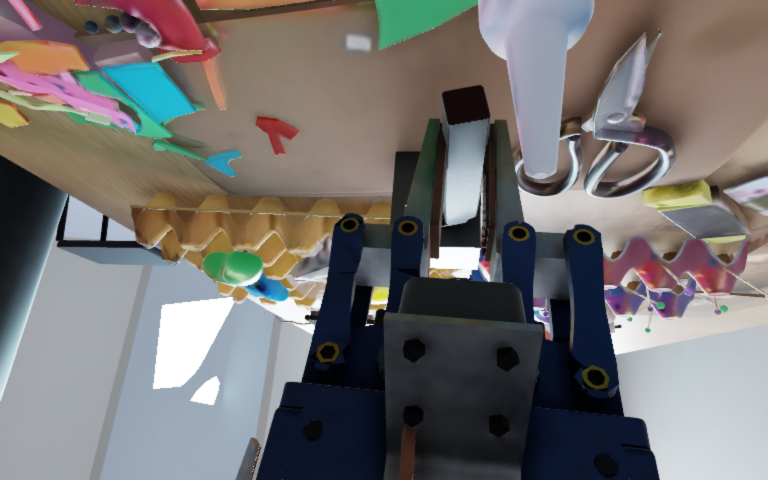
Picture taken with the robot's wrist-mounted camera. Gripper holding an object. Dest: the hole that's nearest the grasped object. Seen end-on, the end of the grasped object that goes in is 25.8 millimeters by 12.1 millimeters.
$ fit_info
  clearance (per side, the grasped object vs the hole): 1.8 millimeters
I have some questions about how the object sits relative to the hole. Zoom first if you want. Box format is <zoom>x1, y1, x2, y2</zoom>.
<zoom>350, 100, 530, 280</zoom>
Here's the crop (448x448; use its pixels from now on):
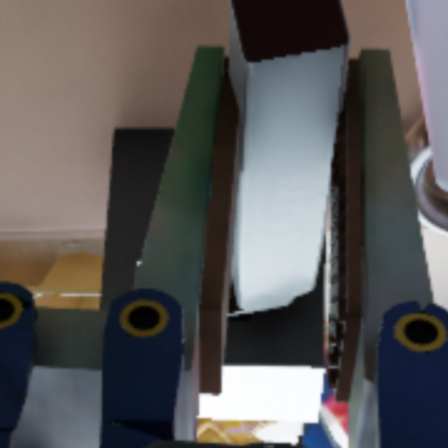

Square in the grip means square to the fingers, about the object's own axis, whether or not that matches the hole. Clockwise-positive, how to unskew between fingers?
+15°

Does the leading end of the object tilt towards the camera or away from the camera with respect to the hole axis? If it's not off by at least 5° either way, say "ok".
away

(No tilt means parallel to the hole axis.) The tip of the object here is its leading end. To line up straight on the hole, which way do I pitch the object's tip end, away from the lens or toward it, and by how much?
Toward the lens, 6°

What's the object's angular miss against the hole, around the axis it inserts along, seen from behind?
13 degrees counterclockwise

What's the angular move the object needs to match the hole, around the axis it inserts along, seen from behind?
13 degrees clockwise

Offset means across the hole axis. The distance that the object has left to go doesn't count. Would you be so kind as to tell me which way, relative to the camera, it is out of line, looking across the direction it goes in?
Toward the camera

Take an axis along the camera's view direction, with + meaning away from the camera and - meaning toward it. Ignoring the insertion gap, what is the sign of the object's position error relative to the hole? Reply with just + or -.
-

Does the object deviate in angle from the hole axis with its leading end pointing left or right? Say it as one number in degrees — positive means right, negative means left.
-1

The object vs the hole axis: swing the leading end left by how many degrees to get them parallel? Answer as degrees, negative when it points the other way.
-1
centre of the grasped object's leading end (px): (256, 288)
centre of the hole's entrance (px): (193, 291)
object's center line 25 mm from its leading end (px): (257, 256)
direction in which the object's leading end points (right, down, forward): [0.13, 0.23, 0.96]
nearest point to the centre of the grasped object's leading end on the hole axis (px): (192, 286)
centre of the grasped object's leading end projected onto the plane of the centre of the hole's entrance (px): (256, 293)
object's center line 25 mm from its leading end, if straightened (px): (255, 245)
